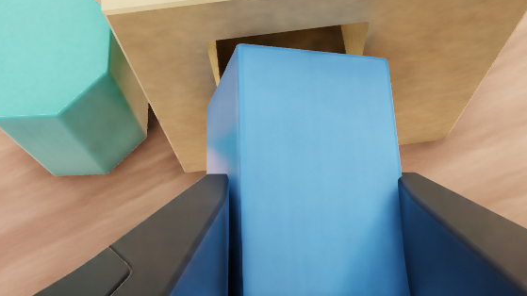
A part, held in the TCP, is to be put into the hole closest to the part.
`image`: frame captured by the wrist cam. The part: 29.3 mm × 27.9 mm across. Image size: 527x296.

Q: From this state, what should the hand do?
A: Swing the part's rear end 4.9° to the right, pivoting on its leading end. Turn it 17.6° anticlockwise, as seen from its rear end. Shift the part 0.6 mm toward the viewer. Then push it straight in.
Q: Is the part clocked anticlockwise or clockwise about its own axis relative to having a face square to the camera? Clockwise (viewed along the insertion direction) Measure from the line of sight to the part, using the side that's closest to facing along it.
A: Clockwise
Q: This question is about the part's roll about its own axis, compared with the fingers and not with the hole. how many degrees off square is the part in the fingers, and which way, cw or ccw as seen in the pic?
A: 15.3° cw
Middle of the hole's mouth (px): [288, 71]
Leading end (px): [290, 84]
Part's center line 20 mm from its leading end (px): [296, 183]
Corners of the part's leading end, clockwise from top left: [237, 40], [388, 56], [330, 116], [205, 107]
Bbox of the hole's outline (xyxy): [205, 21, 369, 111]
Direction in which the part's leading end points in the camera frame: [-0.04, -0.93, 0.36]
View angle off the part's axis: 64.9°
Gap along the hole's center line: 2.5 mm
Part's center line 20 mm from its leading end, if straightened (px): [305, 181]
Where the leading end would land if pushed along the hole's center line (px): [288, 72]
